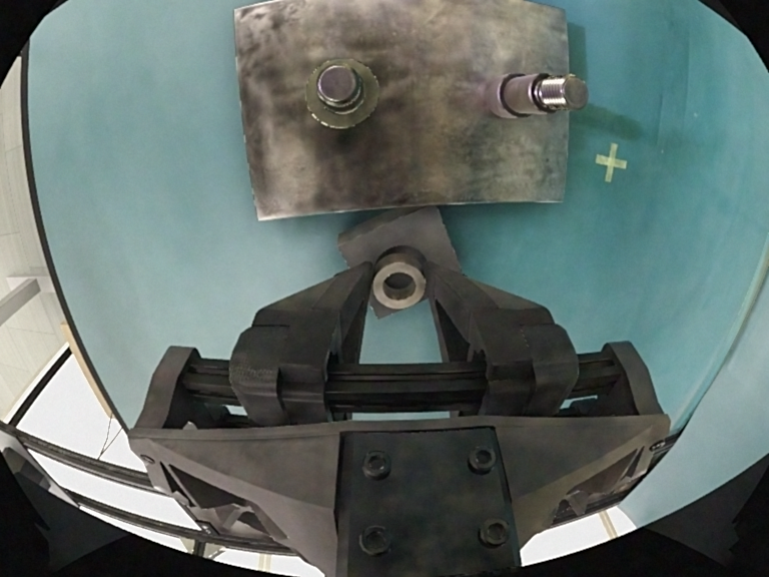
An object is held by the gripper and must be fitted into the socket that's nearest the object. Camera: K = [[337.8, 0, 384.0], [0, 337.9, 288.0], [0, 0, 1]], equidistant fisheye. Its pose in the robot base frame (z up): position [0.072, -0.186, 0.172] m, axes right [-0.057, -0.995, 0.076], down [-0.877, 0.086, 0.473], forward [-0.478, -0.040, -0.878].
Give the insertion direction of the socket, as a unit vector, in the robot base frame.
[0.00, 0.00, -1.00]

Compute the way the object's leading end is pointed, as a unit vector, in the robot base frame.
[0.04, -0.07, -1.00]

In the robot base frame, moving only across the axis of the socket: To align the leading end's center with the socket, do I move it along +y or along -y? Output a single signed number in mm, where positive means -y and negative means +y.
2

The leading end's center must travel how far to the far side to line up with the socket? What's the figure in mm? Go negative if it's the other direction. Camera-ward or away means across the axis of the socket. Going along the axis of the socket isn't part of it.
1

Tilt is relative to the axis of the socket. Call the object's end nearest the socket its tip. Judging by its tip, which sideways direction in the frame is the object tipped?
Right

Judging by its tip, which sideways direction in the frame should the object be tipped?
Left

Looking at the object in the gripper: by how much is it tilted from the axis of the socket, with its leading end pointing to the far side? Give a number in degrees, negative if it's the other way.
-2

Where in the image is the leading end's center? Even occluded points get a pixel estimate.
[398, 276]

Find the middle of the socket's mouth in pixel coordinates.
[401, 271]

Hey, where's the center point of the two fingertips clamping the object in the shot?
[398, 275]

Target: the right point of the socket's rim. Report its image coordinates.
[427, 264]

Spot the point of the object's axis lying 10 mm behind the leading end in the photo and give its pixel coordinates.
[399, 286]

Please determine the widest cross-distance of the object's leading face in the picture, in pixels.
51 px

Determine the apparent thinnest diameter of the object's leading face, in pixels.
44 px

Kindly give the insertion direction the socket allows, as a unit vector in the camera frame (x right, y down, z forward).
[-0.08, -0.47, 0.88]

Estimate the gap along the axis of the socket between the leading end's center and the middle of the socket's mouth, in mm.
6 mm

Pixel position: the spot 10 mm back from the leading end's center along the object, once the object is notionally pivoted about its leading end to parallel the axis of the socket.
[400, 285]

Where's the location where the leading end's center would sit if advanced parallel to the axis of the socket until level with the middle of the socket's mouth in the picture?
[397, 271]

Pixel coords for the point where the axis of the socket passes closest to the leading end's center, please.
[402, 276]
